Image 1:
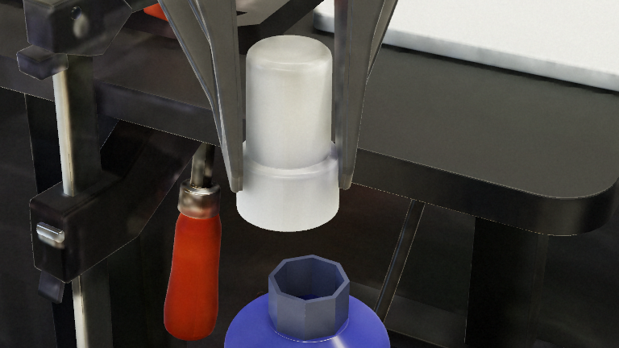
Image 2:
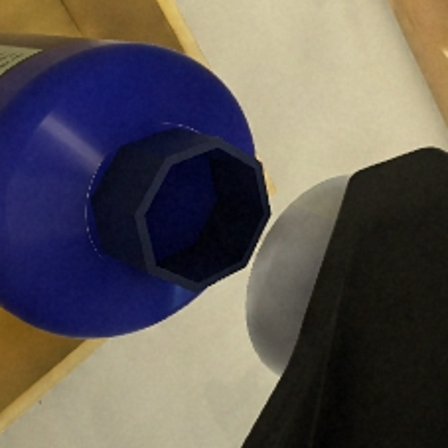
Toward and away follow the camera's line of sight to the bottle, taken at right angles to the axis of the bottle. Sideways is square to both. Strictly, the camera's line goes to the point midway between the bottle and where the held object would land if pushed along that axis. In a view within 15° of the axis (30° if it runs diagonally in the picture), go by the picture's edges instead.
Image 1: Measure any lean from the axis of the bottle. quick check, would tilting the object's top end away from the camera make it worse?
yes
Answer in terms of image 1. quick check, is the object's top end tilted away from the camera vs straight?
yes
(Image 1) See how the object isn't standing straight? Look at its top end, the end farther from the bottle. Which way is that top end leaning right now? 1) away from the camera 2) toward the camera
1
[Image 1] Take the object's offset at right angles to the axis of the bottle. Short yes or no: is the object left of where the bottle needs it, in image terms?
Yes
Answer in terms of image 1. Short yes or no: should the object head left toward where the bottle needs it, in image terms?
No
